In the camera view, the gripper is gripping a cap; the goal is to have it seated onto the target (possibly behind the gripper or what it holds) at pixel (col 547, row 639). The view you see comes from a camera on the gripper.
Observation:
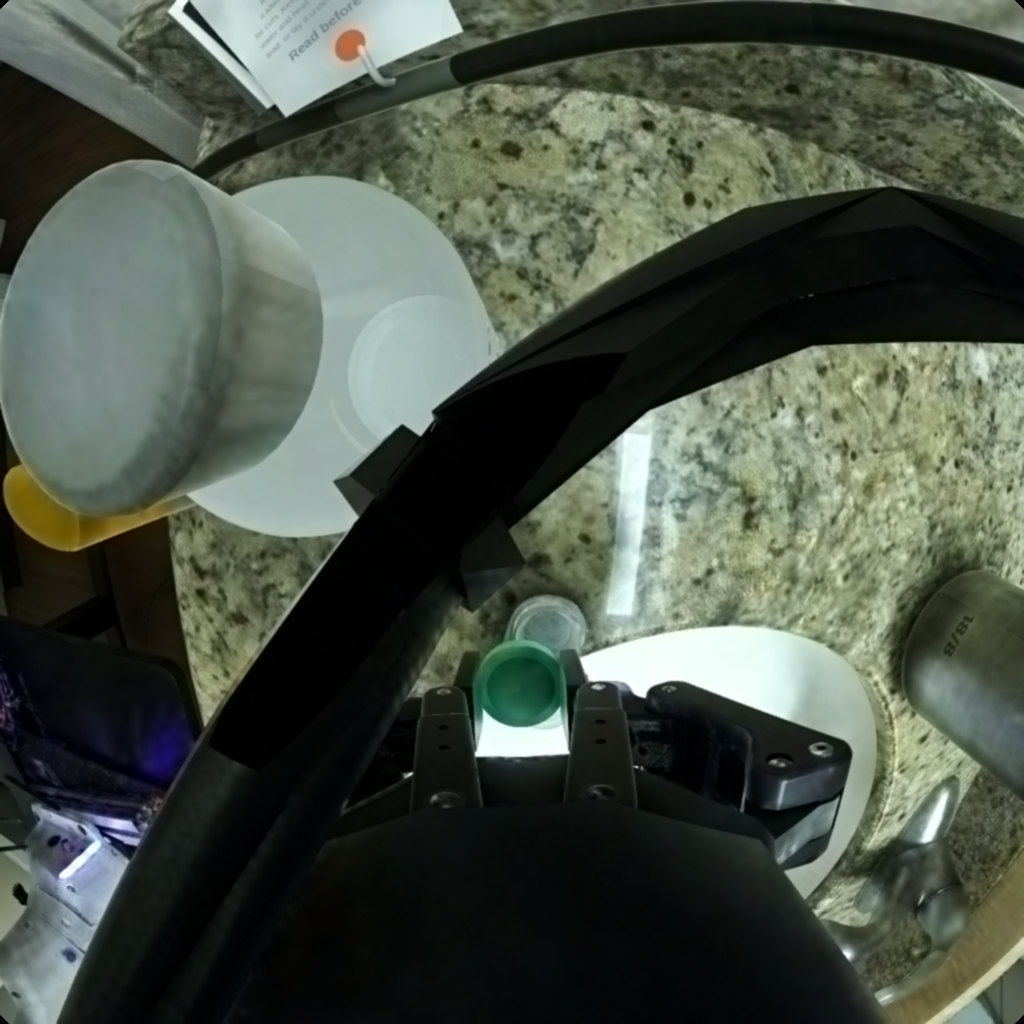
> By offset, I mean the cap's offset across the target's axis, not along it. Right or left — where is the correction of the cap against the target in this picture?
Right

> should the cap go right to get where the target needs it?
yes

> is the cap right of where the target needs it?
no

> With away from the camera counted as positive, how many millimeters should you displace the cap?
-7.8 mm

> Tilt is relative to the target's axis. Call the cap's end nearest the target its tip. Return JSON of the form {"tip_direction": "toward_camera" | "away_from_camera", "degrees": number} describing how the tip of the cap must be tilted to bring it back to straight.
{"tip_direction": "toward_camera", "degrees": 11}

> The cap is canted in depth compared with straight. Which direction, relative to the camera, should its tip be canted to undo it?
Toward the camera

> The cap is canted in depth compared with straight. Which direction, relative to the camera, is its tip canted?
Away from the camera
